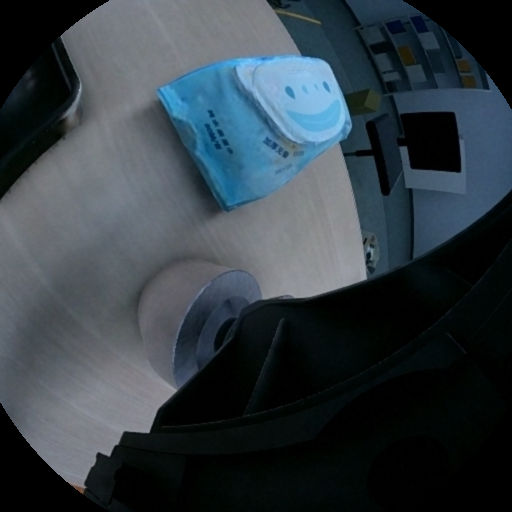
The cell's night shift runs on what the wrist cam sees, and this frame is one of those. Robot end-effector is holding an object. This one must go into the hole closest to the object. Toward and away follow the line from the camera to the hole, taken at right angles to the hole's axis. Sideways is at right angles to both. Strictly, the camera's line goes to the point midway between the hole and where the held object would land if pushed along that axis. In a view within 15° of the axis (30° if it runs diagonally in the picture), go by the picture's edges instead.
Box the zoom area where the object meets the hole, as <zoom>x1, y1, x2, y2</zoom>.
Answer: <zoom>140, 240, 300, 400</zoom>
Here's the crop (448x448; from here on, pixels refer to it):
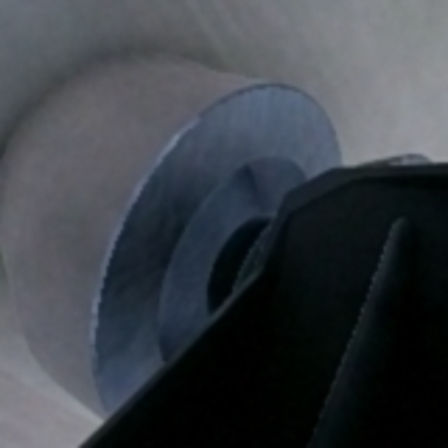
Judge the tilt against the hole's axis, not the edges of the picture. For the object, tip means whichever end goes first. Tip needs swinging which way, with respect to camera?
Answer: Toward the camera.
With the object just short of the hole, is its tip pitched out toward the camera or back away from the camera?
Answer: Back away from the camera
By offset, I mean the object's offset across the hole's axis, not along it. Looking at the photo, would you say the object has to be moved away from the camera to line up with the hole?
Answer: Yes
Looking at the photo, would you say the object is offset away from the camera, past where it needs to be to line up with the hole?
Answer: No
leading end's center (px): (257, 279)
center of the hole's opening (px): (250, 280)
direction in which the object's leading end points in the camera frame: [-0.82, -0.08, 0.57]
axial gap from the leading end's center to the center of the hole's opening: 5 mm
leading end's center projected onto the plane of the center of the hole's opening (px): (241, 273)
